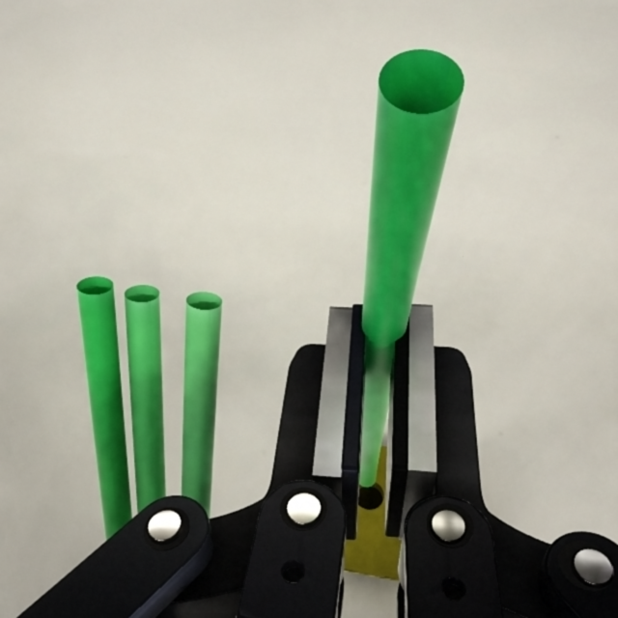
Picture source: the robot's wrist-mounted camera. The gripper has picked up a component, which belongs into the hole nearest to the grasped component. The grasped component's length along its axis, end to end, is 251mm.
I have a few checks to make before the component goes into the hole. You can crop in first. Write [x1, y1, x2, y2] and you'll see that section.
[320, 440, 420, 540]
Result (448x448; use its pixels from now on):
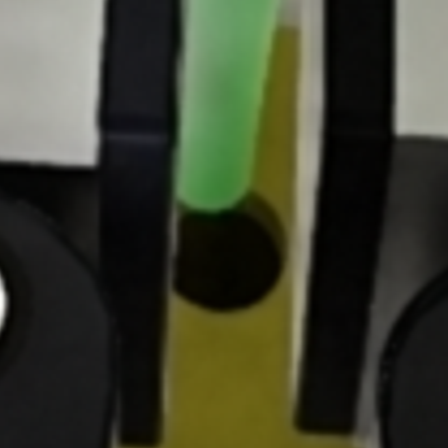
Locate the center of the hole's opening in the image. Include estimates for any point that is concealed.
(221, 246)
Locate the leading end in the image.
(208, 170)
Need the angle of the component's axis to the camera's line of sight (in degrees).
8°
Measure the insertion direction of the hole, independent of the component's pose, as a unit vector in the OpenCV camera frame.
[0.07, 0.37, 0.93]
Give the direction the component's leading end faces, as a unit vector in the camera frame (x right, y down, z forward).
[0.06, 0.37, 0.93]
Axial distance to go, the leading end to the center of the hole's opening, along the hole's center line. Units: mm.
Unclear when looking along the axis: roughly 0 to 29 mm. A side view would settle it.
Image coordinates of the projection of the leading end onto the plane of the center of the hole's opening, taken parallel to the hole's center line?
(206, 200)
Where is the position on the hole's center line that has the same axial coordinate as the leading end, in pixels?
(224, 219)
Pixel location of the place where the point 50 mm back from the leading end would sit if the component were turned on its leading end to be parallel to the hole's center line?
(215, 78)
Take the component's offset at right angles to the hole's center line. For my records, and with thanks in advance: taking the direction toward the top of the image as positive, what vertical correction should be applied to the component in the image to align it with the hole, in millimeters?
-4.6 mm
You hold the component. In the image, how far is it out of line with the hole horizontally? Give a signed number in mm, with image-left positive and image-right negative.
+1.3 mm
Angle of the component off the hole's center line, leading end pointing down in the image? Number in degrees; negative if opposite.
0
